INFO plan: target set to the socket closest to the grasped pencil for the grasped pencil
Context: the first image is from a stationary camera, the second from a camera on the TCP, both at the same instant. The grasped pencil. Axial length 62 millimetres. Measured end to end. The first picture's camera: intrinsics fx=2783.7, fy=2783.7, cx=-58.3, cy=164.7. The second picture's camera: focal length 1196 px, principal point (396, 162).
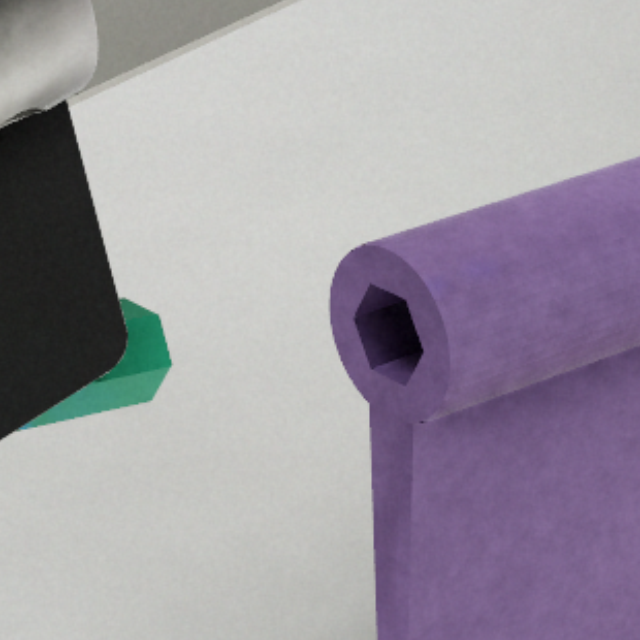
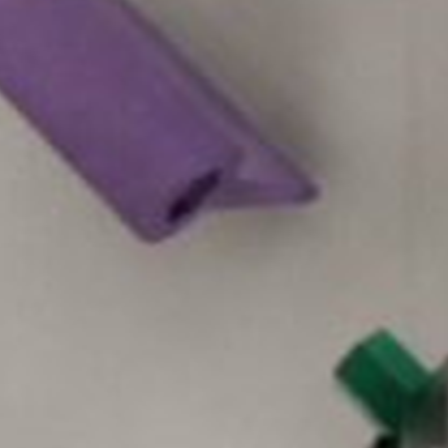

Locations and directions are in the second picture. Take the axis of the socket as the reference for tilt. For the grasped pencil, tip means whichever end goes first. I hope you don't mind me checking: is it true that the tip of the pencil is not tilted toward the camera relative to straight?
Yes
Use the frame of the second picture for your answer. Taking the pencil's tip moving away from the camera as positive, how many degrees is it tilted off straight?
7°
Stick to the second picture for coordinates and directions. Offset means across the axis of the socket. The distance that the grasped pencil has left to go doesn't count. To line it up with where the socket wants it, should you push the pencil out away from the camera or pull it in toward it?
Push out
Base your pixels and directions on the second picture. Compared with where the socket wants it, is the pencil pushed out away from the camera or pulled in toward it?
Pulled in
